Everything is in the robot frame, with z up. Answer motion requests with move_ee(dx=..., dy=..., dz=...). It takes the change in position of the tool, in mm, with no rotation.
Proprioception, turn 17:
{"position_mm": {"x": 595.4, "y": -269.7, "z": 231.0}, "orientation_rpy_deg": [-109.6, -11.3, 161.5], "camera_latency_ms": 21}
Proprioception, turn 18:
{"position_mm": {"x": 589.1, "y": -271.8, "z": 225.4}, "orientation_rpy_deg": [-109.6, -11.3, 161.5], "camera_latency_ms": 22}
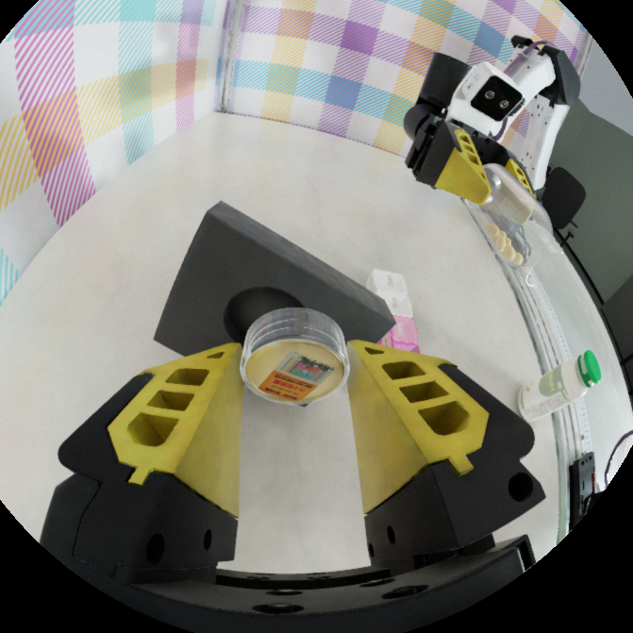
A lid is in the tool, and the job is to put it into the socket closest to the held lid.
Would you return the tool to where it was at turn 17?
move_ee(dx=6.3, dy=2.1, dz=5.6)
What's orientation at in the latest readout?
[-109.6, -11.3, 161.5]
